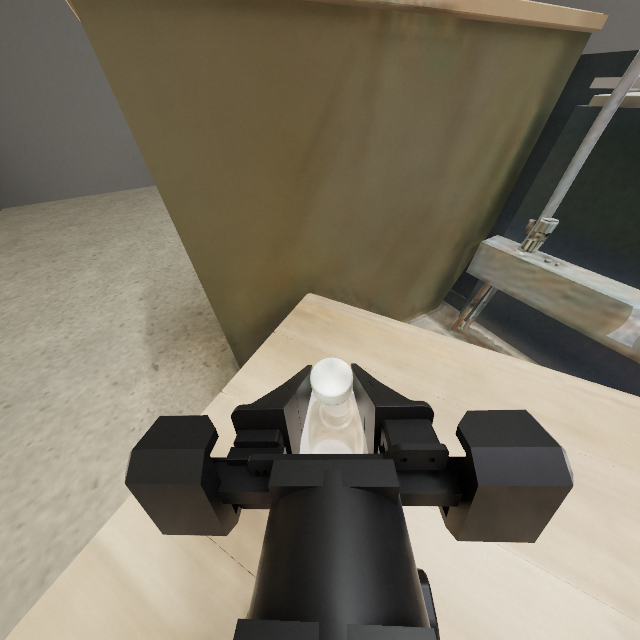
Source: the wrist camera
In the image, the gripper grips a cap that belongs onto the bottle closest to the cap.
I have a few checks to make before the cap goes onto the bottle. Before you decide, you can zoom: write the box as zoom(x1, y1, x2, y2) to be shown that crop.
zoom(280, 350, 380, 450)
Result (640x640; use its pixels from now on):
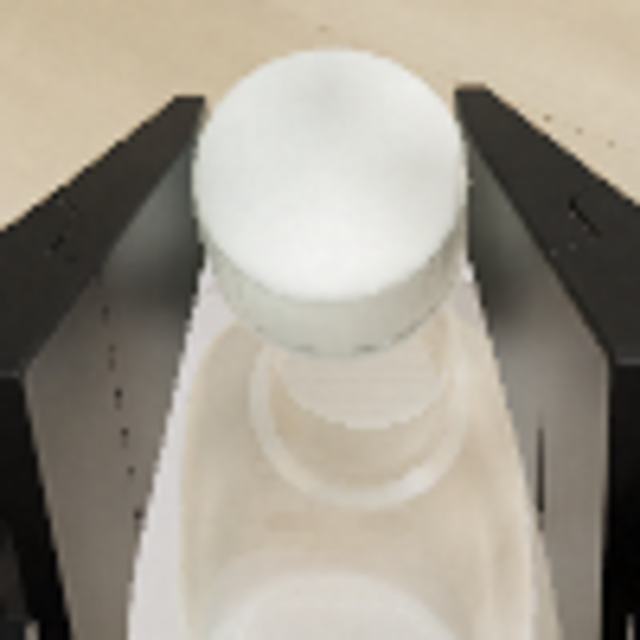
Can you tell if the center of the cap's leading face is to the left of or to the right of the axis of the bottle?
Left
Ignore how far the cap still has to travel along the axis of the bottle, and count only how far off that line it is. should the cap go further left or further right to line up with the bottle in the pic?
further right
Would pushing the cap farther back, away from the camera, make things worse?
Yes
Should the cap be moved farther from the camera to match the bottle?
No
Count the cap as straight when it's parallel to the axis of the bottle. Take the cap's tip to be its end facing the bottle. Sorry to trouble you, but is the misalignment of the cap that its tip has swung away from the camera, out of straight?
Yes
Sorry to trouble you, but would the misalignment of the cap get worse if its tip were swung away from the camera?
Yes
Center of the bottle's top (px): (363, 332)
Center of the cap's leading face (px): (335, 234)
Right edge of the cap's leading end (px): (465, 241)
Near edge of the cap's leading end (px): (328, 363)
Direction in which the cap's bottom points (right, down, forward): [0.08, 0.64, 0.76]
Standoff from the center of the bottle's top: 12.8 mm
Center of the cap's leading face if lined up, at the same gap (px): (366, 283)
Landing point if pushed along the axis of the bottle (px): (333, 283)
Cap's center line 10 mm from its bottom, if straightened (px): (337, 192)
